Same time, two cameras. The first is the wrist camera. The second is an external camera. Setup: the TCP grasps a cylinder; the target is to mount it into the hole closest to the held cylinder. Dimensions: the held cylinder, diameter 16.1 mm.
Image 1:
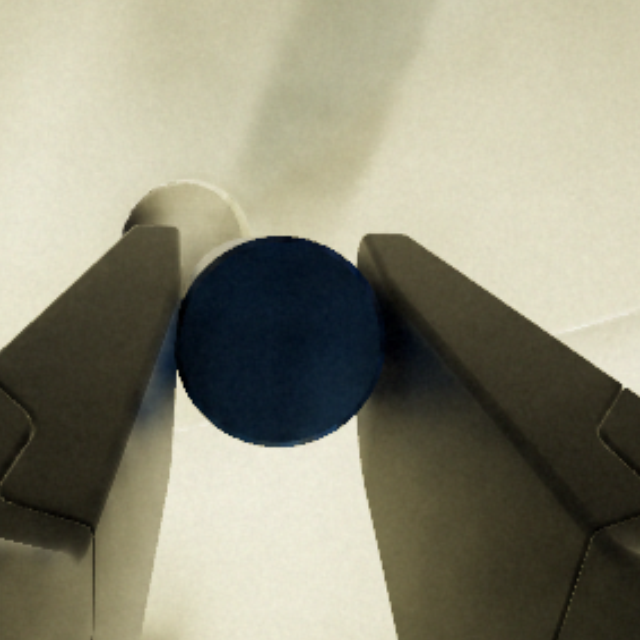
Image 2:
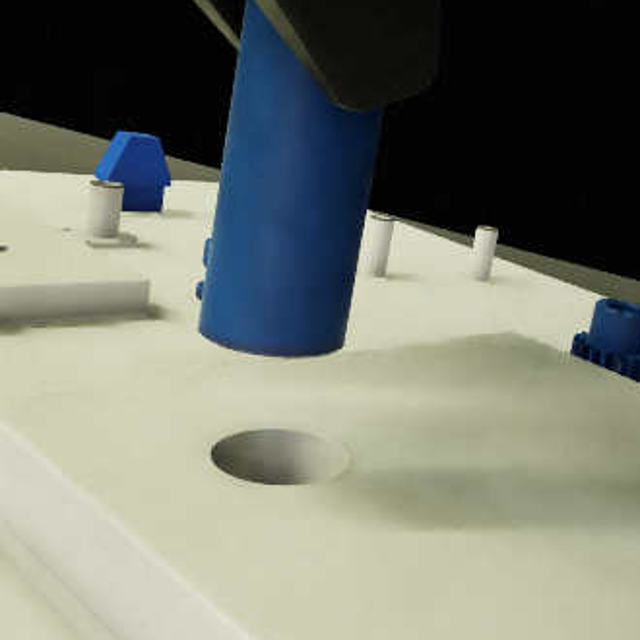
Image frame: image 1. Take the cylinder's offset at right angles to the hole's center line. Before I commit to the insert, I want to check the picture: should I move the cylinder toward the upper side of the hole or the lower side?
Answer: Move it toward the upper side in the picture.

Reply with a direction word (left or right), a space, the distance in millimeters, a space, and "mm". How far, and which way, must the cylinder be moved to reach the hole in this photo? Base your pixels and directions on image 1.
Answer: left 7 mm

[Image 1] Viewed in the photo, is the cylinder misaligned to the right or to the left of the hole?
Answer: Right

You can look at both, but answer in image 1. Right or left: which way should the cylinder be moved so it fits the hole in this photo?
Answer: left

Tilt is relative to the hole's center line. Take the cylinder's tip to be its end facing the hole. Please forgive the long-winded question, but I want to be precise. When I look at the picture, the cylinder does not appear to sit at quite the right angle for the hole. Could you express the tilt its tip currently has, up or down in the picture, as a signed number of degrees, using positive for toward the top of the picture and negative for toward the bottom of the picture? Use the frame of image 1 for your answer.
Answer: -2°

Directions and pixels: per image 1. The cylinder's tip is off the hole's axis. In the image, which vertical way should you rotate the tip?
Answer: Up

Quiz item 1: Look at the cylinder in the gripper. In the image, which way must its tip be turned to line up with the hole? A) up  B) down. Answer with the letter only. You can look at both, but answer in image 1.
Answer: A

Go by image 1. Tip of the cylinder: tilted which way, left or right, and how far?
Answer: 3° to the right

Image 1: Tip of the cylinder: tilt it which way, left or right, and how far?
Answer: 3° to the left
